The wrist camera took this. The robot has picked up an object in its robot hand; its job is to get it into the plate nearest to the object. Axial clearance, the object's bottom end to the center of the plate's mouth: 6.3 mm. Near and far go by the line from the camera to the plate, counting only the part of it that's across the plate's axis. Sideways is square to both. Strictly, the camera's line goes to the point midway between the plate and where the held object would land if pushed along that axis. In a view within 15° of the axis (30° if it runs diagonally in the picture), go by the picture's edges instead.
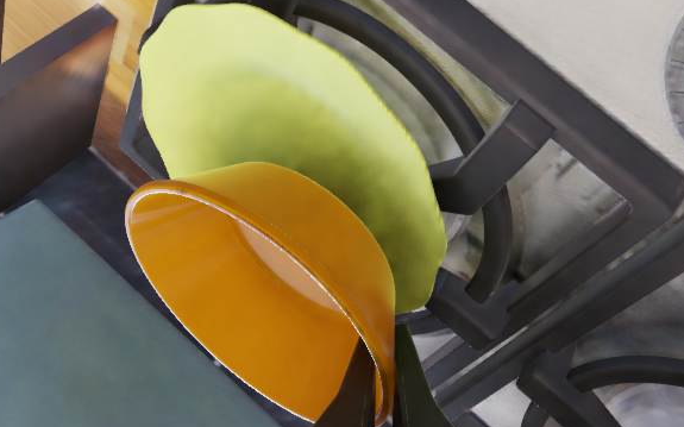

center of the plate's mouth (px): [273, 177]
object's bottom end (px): [309, 240]
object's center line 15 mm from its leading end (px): [275, 281]
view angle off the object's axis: 62°
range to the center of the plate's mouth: 22.4 cm
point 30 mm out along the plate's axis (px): [199, 246]
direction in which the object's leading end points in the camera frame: [0.58, -0.61, 0.54]
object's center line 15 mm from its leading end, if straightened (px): [274, 276]
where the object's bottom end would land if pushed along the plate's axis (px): [322, 225]

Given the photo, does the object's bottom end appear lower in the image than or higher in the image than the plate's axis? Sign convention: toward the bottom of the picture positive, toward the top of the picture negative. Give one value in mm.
18.2

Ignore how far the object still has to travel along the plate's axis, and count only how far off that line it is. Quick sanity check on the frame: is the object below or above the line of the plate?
Below

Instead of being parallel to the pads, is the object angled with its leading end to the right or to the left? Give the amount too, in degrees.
right, 30°

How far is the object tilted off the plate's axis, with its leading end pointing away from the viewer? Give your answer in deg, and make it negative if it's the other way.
-6

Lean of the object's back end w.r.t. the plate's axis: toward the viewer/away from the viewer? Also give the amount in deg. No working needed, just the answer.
away, 6°

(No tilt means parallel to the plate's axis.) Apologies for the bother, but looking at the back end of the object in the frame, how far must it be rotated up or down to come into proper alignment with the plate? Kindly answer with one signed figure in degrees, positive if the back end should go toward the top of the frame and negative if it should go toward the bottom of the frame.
+4°

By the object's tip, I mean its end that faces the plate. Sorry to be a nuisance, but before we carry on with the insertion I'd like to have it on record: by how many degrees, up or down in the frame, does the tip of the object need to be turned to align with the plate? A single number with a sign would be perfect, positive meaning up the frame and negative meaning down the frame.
-4°
